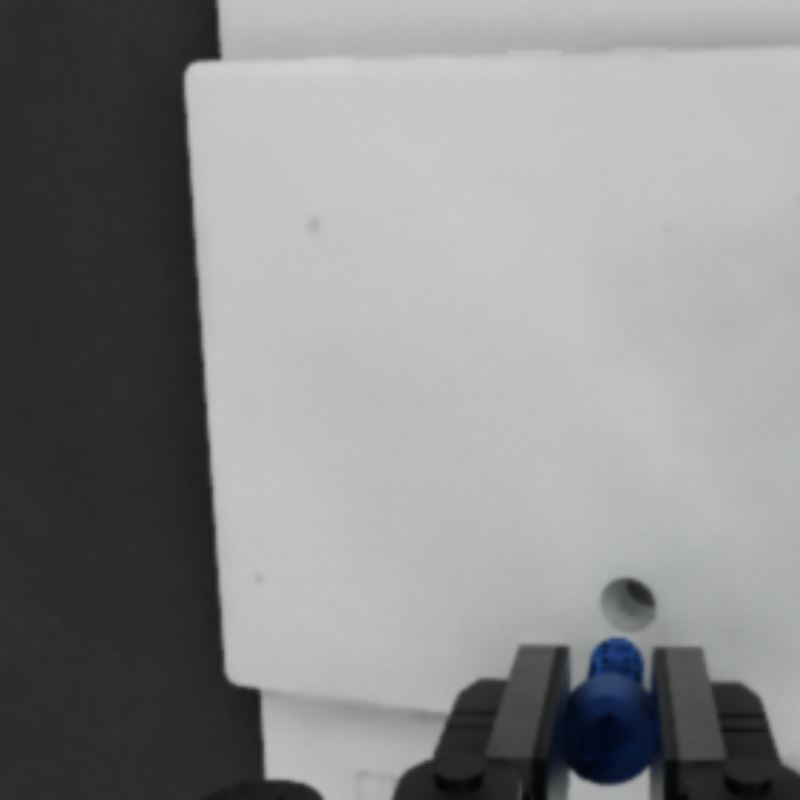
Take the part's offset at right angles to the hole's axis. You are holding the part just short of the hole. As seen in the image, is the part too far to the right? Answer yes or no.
Yes
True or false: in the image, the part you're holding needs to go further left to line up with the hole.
True
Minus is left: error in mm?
1 mm
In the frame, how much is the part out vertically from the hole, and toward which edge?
6 mm, toward the bottom edge
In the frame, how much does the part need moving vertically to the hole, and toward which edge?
6 mm, toward the top edge
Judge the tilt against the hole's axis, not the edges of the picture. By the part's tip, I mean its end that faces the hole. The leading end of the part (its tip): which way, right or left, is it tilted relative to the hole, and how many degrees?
Left, 14°
